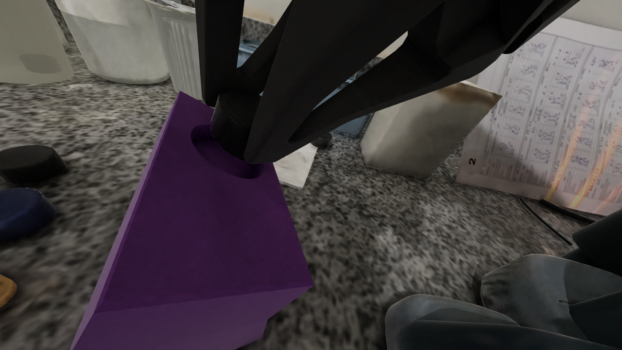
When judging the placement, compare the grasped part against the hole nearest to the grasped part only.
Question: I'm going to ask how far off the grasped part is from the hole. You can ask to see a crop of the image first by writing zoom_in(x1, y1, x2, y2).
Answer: zoom_in(160, 90, 300, 230)
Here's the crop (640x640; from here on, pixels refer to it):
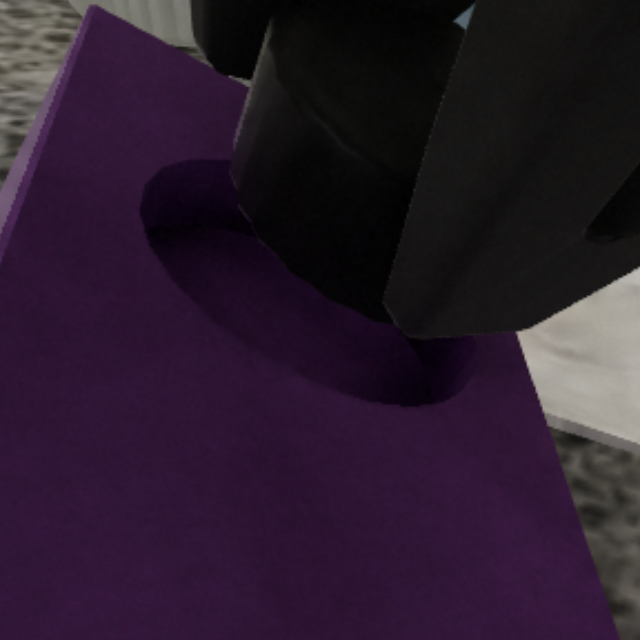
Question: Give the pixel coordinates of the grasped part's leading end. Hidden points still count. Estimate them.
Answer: (390, 218)
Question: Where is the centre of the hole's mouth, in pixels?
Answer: (329, 277)
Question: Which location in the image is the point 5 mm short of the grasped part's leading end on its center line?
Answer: (413, 176)
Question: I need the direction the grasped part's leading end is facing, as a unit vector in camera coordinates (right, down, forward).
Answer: [-0.59, 0.58, 0.56]
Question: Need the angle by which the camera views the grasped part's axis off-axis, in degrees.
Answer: 53°
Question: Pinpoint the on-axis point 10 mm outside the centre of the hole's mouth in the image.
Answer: (388, 192)
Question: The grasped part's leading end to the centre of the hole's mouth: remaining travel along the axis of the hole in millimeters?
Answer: 7.7 mm
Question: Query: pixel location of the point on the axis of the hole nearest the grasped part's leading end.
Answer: (374, 212)
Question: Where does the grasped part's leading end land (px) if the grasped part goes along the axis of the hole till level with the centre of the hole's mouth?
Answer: (346, 282)
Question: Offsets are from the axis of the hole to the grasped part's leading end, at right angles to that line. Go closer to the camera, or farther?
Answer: Closer.
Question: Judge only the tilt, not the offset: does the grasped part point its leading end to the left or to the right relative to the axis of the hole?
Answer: right
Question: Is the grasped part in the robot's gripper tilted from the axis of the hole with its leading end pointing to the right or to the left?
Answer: right
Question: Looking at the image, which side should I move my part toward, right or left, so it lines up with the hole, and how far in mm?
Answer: Left, 1.3 mm
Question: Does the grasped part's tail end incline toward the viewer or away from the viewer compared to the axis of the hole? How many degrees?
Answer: toward, 14°
